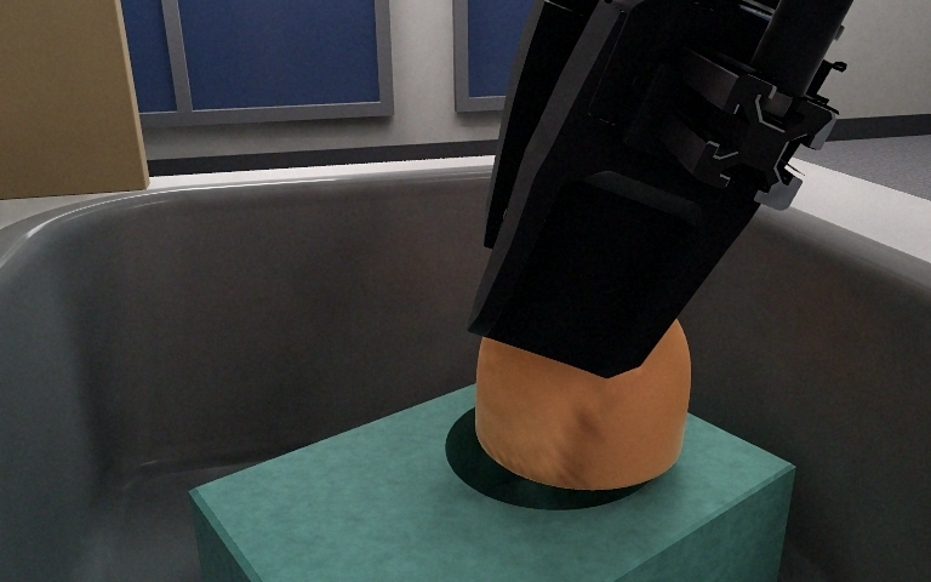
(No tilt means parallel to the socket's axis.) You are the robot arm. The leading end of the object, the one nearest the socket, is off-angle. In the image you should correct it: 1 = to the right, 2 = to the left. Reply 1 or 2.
1
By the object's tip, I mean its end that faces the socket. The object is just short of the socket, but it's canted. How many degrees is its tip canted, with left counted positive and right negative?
+3°
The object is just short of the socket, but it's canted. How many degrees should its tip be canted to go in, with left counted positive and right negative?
-3°
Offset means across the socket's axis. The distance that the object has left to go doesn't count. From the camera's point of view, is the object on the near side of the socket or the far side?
The near side.
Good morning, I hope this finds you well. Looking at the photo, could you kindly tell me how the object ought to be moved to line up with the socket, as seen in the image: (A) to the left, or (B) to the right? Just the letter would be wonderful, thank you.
A
